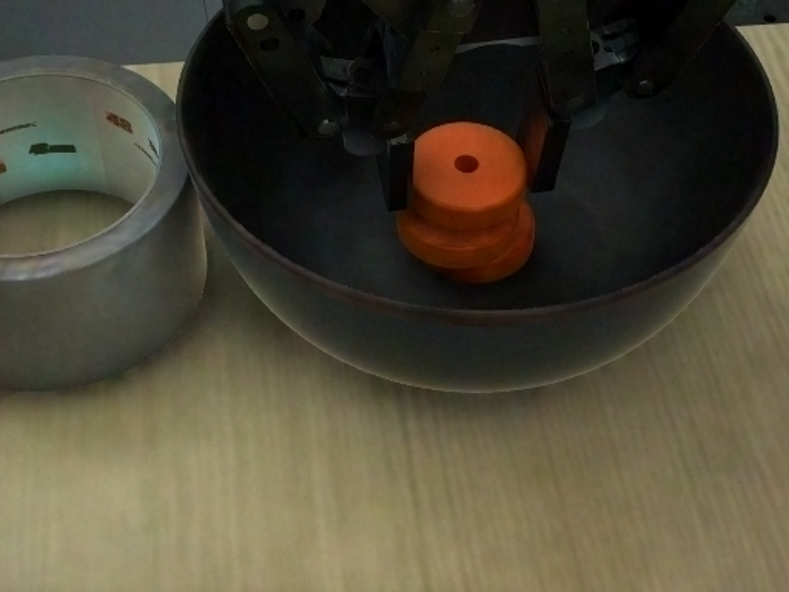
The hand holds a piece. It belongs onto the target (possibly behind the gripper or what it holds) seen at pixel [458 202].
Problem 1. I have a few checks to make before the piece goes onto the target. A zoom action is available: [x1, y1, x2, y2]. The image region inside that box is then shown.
[340, 90, 570, 320]
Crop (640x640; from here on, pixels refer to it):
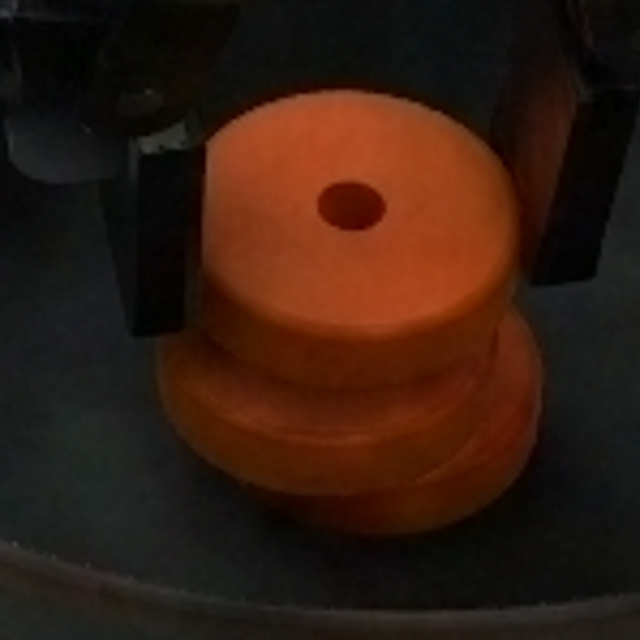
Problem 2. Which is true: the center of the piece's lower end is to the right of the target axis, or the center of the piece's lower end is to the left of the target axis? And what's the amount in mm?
1.5 mm right
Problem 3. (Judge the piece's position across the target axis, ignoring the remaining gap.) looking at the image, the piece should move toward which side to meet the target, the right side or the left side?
the left side
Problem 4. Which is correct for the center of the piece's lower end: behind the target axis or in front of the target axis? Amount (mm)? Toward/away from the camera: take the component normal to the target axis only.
3.2 mm behind
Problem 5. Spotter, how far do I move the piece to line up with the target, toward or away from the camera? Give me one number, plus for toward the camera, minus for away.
+3.2 mm
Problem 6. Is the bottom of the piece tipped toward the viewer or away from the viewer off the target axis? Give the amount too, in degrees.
3.7 degrees away
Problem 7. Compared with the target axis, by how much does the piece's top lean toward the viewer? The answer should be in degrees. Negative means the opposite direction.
3.7
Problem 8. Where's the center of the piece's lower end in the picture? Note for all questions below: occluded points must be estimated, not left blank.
[345, 270]
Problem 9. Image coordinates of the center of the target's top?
[329, 313]
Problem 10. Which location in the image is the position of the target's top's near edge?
[322, 433]
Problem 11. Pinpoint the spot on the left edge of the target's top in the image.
[160, 304]
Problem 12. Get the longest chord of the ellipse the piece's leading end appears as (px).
339
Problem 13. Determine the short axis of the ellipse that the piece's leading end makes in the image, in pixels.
246
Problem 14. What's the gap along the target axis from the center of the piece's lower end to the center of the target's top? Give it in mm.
3.6 mm
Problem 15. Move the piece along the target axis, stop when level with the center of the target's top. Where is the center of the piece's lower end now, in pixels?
[344, 294]
